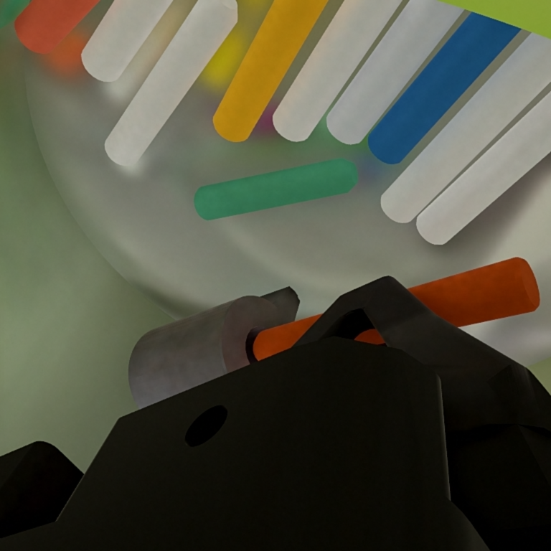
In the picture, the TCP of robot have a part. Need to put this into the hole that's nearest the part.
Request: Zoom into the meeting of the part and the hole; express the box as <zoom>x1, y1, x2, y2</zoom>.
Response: <zoom>200, 280, 320, 400</zoom>
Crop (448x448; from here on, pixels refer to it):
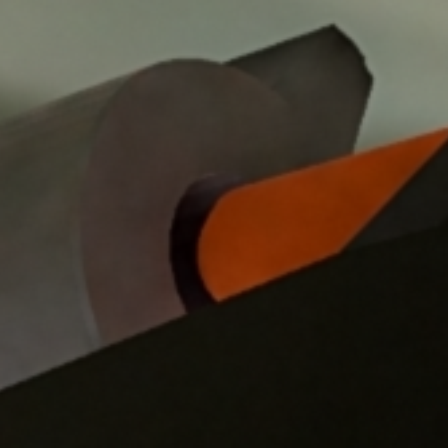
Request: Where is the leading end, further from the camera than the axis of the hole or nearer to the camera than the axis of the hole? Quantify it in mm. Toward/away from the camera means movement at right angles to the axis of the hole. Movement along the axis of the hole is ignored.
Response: 2.2 mm nearer
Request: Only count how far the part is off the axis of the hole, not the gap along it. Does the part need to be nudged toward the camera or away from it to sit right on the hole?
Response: Away from it
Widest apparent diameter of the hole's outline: 190 px
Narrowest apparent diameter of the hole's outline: 123 px
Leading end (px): (229, 261)
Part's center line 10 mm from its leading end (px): (331, 236)
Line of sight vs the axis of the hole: 50°
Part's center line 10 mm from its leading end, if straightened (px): (332, 233)
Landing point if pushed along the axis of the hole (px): (216, 265)
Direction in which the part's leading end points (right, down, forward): [-0.74, 0.27, 0.61]
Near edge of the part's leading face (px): (190, 272)
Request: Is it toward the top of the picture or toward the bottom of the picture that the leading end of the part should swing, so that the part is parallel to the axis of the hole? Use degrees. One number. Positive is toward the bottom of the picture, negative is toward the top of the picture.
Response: 1
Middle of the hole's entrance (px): (236, 264)
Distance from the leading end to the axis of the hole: 2.3 mm
